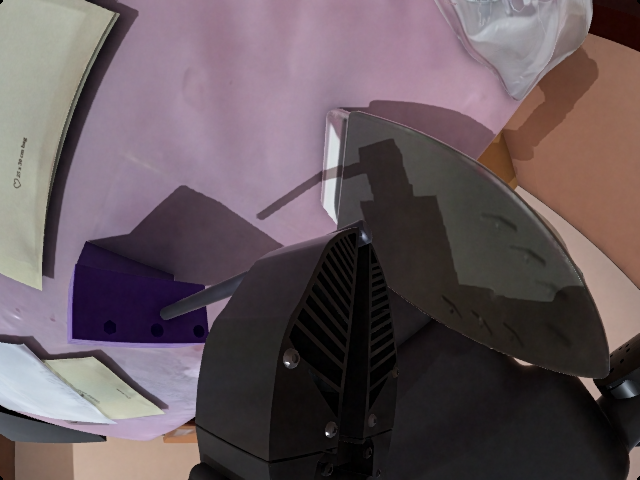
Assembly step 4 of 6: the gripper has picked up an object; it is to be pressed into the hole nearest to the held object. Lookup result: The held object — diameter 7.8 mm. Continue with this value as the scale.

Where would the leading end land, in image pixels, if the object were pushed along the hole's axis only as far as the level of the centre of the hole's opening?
(159, 316)

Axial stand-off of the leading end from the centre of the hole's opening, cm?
0.89 cm

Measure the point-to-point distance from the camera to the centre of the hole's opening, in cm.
19.2 cm

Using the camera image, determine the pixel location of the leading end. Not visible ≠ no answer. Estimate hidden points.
(164, 313)

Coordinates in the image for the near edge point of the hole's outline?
(151, 332)

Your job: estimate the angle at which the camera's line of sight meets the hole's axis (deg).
22.4°

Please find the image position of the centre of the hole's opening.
(157, 330)

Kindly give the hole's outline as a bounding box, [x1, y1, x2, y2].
[150, 323, 163, 337]

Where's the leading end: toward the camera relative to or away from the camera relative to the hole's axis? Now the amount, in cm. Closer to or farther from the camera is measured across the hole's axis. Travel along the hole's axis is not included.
away, 0.59 cm

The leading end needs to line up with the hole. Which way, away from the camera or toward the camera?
toward

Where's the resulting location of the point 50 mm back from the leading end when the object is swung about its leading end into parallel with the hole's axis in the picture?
(202, 298)
